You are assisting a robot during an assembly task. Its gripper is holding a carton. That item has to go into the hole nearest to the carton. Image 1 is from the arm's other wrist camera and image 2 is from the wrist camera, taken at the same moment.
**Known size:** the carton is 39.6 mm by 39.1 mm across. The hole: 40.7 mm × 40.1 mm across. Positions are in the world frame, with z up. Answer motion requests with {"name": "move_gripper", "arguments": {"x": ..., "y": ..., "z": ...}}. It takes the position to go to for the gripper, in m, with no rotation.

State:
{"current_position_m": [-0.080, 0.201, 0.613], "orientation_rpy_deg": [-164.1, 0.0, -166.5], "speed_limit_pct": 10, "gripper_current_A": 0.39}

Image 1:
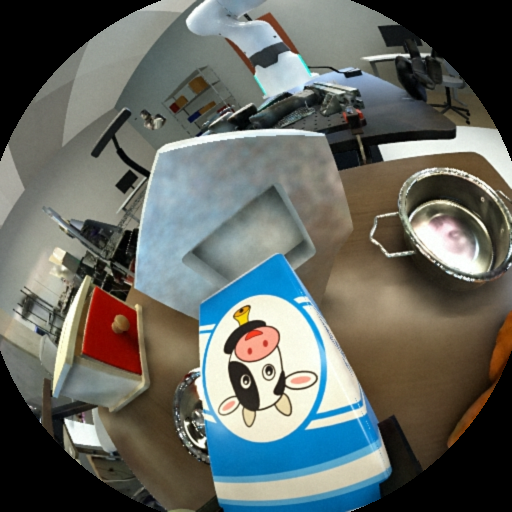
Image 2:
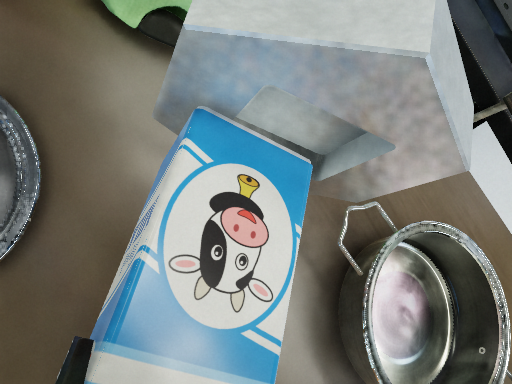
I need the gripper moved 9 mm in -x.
{"name": "move_gripper", "arguments": {"x": -0.089, "y": 0.201, "z": 0.613}}
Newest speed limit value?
10%
